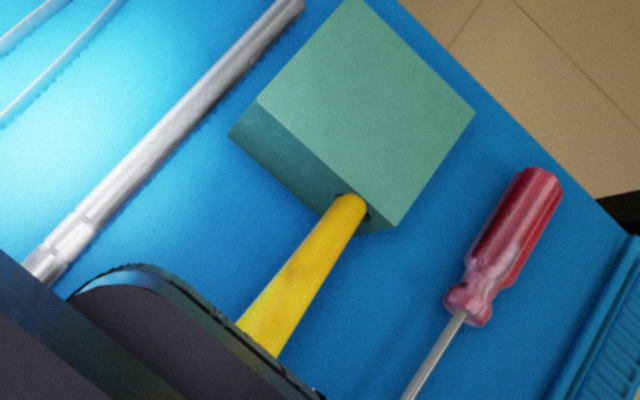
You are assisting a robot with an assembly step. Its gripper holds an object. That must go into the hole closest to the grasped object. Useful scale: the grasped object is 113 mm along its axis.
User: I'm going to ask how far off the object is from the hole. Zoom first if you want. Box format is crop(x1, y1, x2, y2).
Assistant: crop(260, 110, 440, 290)
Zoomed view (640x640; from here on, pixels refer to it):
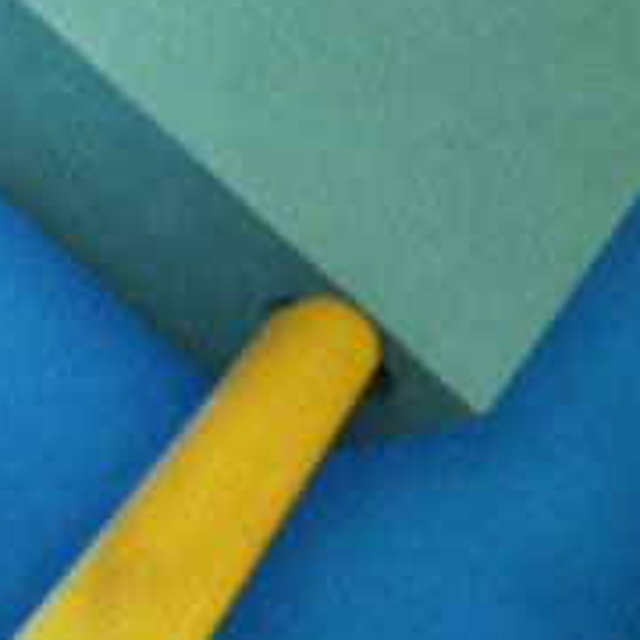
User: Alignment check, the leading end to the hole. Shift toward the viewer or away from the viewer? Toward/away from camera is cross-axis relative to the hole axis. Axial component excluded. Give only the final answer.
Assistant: Away
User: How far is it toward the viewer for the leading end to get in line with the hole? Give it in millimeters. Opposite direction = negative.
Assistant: -8.1
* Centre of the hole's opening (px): (328, 348)
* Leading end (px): (342, 320)
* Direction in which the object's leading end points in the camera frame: [0.57, -0.73, 0.37]
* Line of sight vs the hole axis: 68.1 degrees
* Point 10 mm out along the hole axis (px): (246, 458)
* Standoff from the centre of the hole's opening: 1.1 mm
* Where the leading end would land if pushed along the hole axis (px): (351, 308)
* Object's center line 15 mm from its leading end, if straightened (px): (210, 496)
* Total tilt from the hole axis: 1.0 degrees
